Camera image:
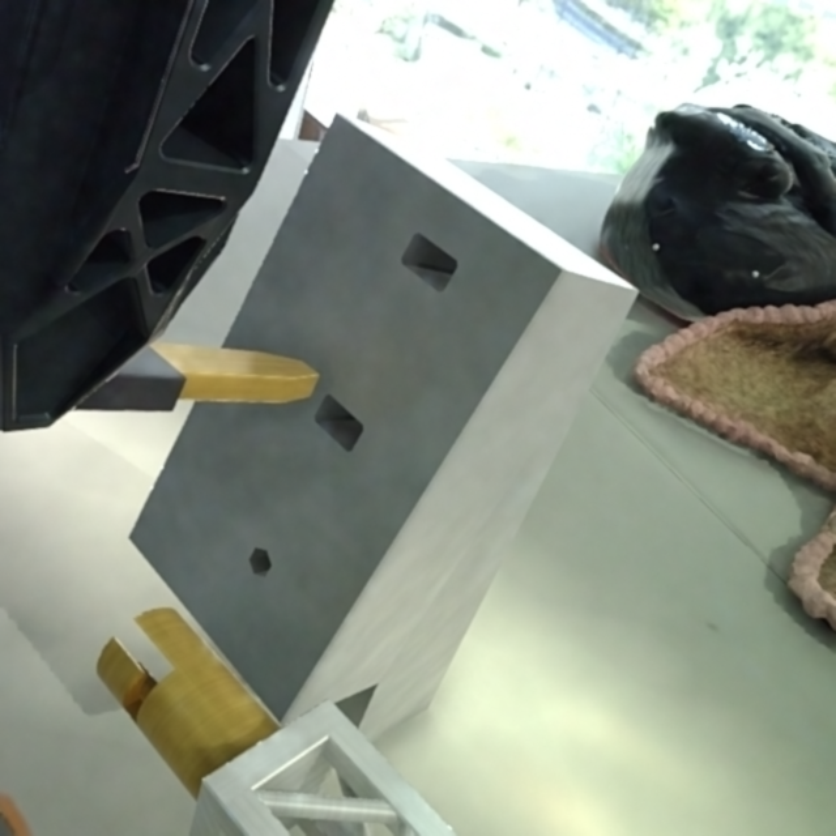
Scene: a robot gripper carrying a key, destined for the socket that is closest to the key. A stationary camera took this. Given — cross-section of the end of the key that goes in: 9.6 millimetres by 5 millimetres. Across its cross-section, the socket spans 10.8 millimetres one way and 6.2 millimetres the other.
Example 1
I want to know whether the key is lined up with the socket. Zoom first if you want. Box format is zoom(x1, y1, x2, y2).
zoom(110, 260, 410, 560)
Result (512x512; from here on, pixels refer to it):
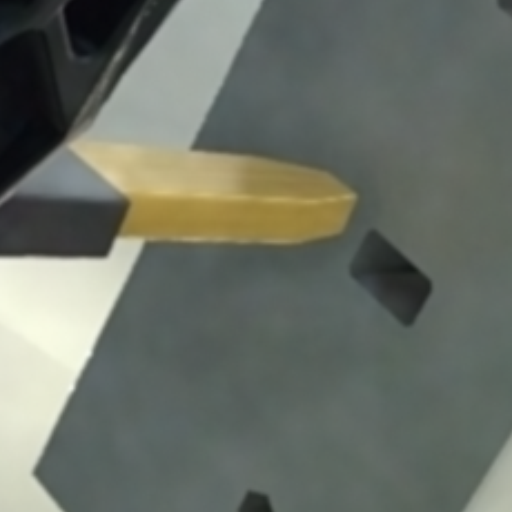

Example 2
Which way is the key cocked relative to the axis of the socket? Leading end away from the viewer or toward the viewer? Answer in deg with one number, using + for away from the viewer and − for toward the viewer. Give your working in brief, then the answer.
Leading end at [334, 203]
30 mm back along its center line: [113, 190]
If it were straight, that would be at [109, 197]
The difference has a component of 3.8 px toward the viewer
At about 7.7 px/mm, that's 3.8 / 7.7 = 0.5 mm
Its tail end leans asin(0.5 / 30) = 1° that way, so its leading end points away from the viewer
=> 1

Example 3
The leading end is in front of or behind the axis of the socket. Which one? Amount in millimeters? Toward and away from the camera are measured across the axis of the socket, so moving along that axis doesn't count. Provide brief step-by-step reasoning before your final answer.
Leading end at [334, 203], socket at [390, 277]
Gap along the axis ≈ 6.3 mm
Pushed straight in, it lands at [373, 204]
Its miss has a component of 16.4 px away from the viewer
Scale that way ≈ 7.22 px/mm
Offset = 16.4 / 7.22 = 2.3 mm
=> 2.3 mm behind

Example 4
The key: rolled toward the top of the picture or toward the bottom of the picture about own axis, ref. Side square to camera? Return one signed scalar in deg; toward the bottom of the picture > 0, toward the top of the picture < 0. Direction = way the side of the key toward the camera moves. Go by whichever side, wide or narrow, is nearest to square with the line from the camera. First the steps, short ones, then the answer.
Across its leading end, its midline runs from [325, 224] to [344, 182]
Square to the camera, that would run from [333, 227] to [336, 179]
So it's rolled about 28° toward the bottom of the picture
=> 28

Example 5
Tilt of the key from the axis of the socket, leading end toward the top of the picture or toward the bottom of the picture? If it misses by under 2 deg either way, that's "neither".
neither

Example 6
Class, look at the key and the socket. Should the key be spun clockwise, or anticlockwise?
clockwise

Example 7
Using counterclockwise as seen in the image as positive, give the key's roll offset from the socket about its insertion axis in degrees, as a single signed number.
5

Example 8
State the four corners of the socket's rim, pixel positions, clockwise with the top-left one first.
[371, 225], [435, 284], [409, 331], [346, 271]

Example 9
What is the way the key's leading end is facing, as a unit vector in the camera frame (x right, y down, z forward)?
[0.54, 0.00, 0.84]
